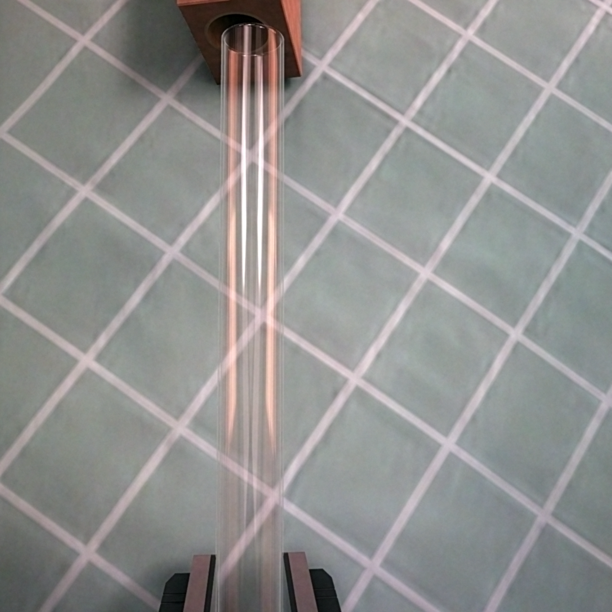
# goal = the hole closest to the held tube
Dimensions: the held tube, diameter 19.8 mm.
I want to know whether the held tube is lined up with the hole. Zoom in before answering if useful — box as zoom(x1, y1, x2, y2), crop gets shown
zoom(110, 0, 400, 290)
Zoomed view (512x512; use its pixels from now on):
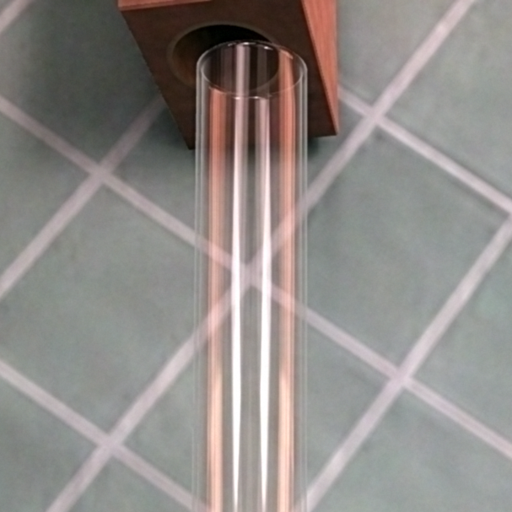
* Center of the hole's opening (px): (226, 60)
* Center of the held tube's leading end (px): (252, 68)
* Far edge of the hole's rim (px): (226, 92)
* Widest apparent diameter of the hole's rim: 108 px
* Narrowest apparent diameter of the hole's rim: 67 px
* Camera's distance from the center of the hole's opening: 24.0 cm
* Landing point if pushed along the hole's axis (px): (252, 18)
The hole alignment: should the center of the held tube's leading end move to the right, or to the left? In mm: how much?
5 mm left
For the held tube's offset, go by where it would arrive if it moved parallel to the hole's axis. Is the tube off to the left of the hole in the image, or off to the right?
It's off to the right.
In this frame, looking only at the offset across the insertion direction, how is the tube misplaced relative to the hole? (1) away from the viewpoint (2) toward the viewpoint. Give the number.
2
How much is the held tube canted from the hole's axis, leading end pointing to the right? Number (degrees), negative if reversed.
0.4
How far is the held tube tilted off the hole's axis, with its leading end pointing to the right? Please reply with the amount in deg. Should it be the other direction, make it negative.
0.4
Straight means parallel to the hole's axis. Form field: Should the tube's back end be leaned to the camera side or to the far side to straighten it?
The back end should be leaned 6.8° to the camera side.
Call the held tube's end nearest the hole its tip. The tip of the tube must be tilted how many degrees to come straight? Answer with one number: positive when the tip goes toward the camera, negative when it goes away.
-6.8°
